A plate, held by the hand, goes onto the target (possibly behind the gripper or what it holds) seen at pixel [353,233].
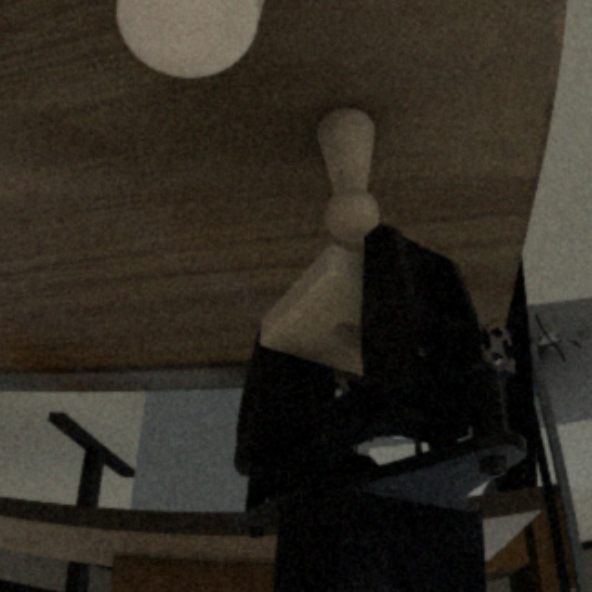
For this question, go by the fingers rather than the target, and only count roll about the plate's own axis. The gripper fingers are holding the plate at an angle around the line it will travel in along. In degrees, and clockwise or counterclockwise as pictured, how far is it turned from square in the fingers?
6 degrees, counterclockwise
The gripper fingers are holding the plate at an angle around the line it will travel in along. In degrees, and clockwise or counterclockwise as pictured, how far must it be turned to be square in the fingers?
6 degrees, clockwise
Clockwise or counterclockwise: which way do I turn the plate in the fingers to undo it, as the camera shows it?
clockwise
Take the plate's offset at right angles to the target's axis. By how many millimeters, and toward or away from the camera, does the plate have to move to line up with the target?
6.6 mm away from the camera.
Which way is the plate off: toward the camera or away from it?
Toward the camera, 6.6 mm.
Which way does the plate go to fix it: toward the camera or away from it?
Away from the camera, 6.6 mm.
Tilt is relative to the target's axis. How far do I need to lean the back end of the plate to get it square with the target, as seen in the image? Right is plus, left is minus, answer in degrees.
3°
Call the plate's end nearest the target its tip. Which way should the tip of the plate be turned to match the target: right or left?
Left
